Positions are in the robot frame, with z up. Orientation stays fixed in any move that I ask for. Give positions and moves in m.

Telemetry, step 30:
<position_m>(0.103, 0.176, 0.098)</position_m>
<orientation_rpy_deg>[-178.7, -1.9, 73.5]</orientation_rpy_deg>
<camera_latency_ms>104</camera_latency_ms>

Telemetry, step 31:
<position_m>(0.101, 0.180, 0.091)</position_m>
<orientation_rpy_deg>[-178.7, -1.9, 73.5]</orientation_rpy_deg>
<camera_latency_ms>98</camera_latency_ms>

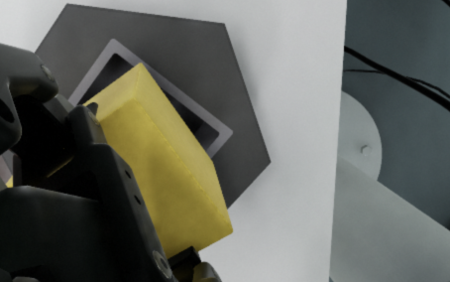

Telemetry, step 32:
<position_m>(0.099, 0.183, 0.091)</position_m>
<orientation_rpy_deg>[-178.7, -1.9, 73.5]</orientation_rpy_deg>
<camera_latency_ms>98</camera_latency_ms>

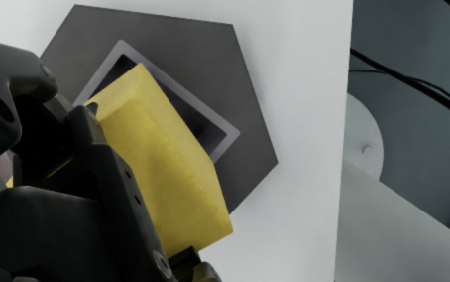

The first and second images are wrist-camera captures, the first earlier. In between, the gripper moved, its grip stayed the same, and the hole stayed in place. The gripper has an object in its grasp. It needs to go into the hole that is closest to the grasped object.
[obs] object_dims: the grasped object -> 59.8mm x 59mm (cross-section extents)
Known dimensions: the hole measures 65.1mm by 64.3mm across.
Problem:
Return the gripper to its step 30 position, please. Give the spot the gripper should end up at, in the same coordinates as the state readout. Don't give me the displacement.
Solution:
(0.103, 0.176, 0.098)

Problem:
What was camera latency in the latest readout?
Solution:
98 ms

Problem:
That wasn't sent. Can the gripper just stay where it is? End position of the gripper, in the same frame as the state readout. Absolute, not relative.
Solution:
(0.099, 0.183, 0.091)
